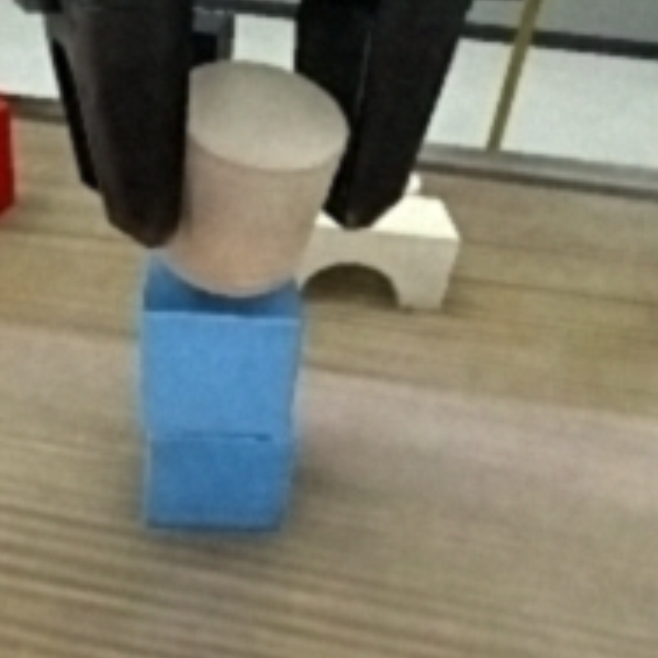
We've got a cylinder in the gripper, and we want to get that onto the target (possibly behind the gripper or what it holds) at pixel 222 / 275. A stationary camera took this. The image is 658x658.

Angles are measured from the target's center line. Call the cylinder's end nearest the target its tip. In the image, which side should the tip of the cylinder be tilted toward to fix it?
Right
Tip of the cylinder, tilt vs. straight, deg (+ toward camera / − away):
-17°
